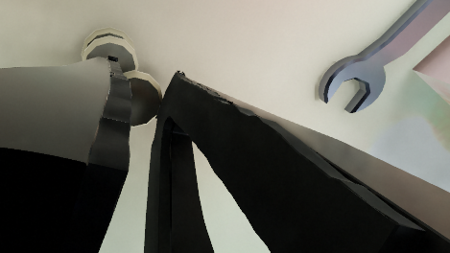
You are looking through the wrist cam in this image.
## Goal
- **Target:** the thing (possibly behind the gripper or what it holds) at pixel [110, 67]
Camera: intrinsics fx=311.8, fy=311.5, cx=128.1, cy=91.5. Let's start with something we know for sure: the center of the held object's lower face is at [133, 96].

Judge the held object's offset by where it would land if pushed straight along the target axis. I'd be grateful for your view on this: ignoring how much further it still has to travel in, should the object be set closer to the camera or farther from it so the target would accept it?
closer
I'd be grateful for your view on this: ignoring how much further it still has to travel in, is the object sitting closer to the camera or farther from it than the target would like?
farther
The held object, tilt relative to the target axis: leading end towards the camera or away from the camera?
away
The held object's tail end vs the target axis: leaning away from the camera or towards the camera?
towards
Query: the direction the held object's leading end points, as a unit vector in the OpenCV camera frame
[-0.04, -0.33, 0.94]
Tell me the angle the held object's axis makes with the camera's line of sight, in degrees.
21°
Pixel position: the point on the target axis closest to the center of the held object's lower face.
[110, 70]
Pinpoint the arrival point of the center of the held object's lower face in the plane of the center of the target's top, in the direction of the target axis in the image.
[132, 93]
